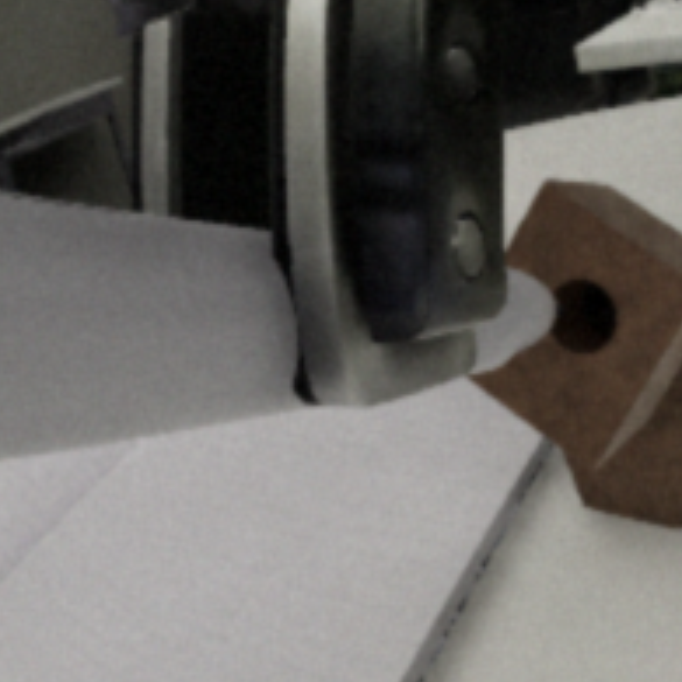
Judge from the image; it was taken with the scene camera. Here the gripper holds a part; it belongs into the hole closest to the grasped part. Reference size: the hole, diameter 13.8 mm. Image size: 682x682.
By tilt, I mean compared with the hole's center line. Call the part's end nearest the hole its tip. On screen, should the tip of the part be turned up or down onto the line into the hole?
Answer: up
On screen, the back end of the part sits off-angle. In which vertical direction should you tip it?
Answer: Down
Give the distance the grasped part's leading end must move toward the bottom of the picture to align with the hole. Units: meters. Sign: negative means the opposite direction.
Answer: 0.0030
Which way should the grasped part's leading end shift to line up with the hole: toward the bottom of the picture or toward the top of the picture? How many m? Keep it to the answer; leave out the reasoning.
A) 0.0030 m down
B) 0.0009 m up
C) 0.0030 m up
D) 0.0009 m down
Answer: A
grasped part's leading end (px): (555,307)
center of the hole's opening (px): (580,316)
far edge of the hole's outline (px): (548,327)
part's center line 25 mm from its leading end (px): (483,312)
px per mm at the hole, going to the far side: 5.0
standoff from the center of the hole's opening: 0.0111 m
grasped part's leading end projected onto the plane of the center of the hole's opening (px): (578,300)
